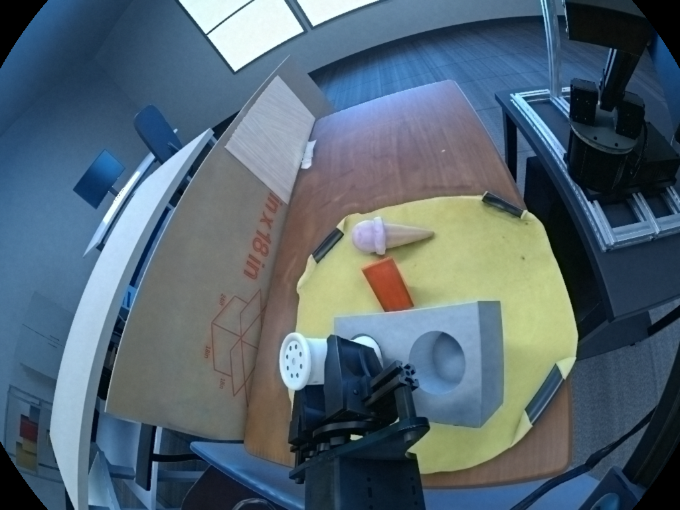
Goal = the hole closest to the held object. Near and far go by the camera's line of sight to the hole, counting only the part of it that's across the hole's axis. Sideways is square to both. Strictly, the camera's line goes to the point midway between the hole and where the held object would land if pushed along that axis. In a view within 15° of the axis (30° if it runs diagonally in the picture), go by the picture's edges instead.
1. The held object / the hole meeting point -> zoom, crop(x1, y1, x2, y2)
crop(240, 260, 430, 450)
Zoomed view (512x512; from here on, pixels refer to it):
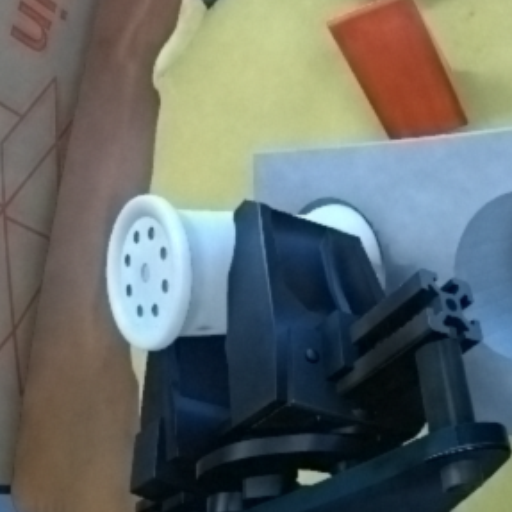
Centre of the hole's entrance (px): [330, 267]
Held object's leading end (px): [334, 268]
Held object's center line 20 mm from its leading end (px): [264, 271]
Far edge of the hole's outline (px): [284, 275]
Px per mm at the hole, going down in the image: 4.2
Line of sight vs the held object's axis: 47.5 degrees
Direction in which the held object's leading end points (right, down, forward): [0.79, 0.21, 0.57]
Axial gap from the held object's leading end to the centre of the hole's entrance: 0.002 m
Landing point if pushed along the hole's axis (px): [342, 267]
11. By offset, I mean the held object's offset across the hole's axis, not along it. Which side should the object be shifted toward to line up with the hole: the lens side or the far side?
the far side
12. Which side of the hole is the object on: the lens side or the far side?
the lens side
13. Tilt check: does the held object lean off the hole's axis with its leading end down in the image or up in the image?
Down
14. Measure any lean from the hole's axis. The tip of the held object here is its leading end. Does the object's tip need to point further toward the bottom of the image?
No
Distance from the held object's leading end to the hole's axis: 0.004 m
